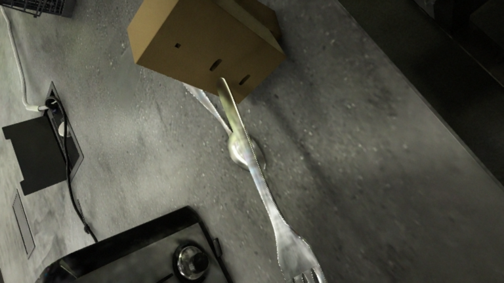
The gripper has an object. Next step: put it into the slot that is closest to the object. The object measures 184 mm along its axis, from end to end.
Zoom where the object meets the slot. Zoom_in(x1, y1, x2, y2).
zoom_in(180, 40, 280, 140)
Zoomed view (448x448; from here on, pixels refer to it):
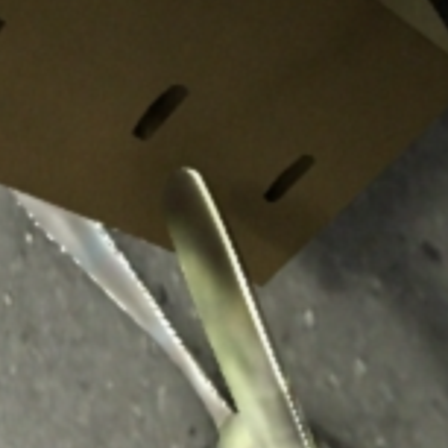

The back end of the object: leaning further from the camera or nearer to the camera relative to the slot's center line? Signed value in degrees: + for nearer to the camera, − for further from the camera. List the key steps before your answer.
If it were straight, the object would be seen about 47° from end-on
It's seen about 39° from end-on
Its back end leans 47 - 39 = 8° nearer to the camera, so its leading end points further from the camera
Answer: 8

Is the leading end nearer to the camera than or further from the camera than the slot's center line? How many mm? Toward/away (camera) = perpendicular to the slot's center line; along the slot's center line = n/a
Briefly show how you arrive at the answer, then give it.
Leading end at [174, 177], slot at [159, 111]
Gap along the axis ≈ 8.0 mm
Pushed straight in, it lands at [160, 147]
Its miss has a component of 32.8 px further from the camera
Scale that way ≈ 4.17 px/mm
Offset = 32.8 / 4.17 = 7.9 mm
Answer: 7.9 mm further
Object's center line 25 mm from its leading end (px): [213, 268]
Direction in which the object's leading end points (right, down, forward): [-0.33, -0.74, 0.58]
